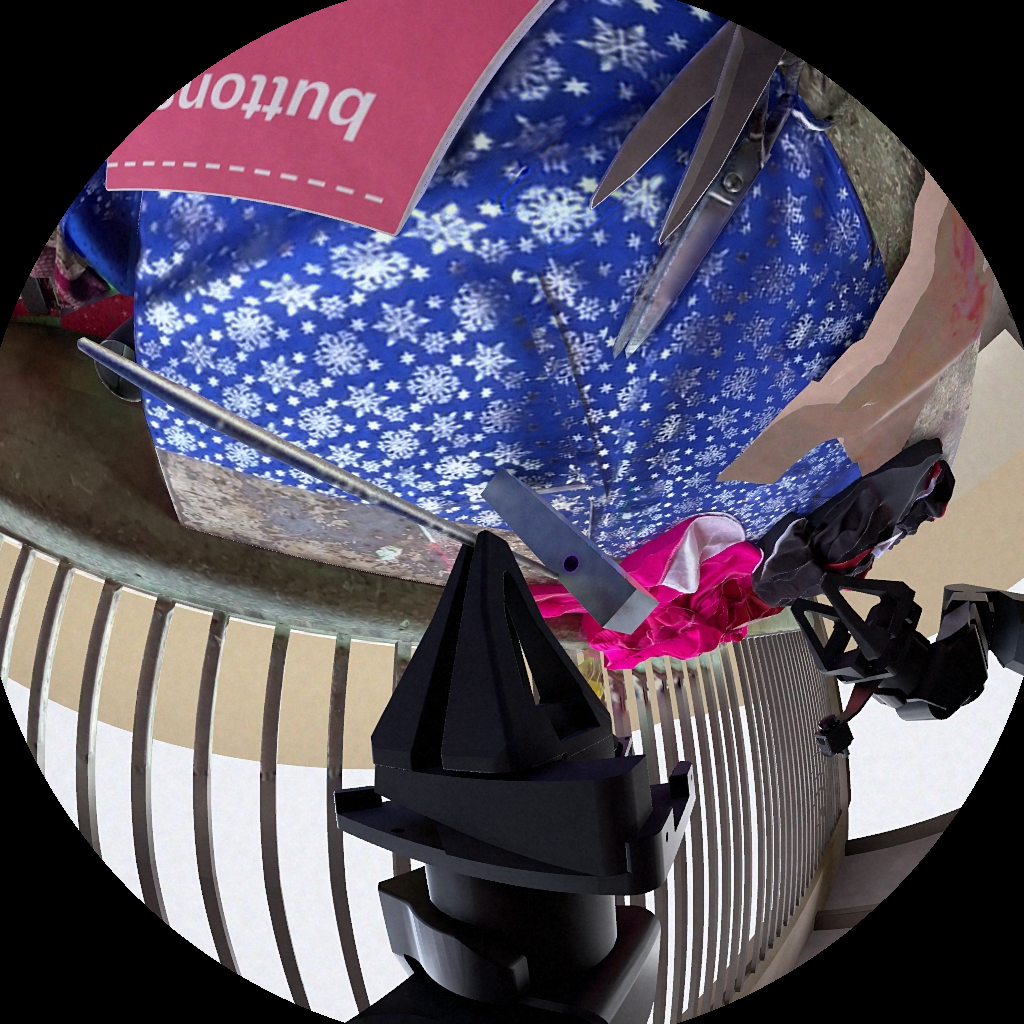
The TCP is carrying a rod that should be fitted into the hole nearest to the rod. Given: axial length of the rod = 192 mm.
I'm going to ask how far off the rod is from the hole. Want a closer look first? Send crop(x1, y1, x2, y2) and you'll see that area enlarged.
crop(490, 530, 590, 630)
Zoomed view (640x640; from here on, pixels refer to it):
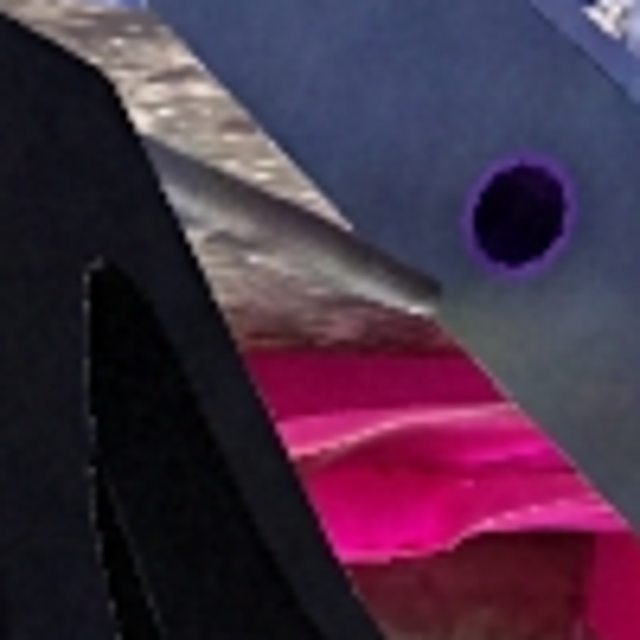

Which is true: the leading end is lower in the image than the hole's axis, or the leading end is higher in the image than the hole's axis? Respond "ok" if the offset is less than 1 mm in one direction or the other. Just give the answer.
Lower

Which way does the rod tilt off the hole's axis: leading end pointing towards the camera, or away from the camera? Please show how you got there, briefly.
If it were straight, the rod would be seen about 34° from end-on
It's seen about 28° from end-on
Its rear end leans 34 - 28 = 6° towards the camera, so its leading end points away from the camera
Final answer: Away

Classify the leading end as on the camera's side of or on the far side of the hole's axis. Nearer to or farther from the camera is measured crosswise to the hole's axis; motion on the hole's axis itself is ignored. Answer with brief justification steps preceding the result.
Leading end at [432, 298], hole at [519, 214]
Gap along the axis ≈ 0.2 mm
Pushed straight in, it lands at [434, 299]
Its miss has a component of 38.5 px away from the camera
Scale that way ≈ 10.92 px/mm
Offset = 38.5 / 10.92 = 3.5 mm
Final answer: Far side

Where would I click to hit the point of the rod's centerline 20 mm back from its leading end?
[308, 245]

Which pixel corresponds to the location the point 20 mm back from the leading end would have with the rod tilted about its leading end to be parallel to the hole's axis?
[285, 232]

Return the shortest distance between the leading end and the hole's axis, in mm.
9.3
